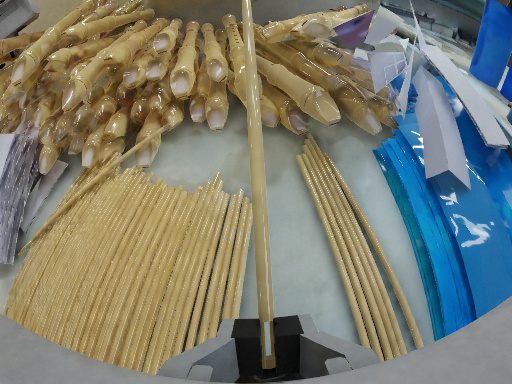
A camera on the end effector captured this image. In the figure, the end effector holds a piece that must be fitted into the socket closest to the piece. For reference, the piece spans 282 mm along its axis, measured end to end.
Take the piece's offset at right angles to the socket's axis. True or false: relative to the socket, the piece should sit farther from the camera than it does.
True
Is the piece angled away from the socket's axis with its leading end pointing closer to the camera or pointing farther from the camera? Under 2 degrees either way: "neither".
closer
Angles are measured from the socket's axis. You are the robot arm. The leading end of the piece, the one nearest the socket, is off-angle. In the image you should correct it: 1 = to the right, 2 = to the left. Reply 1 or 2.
1
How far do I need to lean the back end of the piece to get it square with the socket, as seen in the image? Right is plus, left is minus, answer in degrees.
-5°
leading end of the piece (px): [269, 366]
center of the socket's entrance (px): [269, 371]
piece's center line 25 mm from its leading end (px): [266, 312]
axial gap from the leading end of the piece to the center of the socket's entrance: 4.1 mm
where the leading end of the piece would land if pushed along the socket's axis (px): [270, 374]
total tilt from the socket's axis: 6 degrees
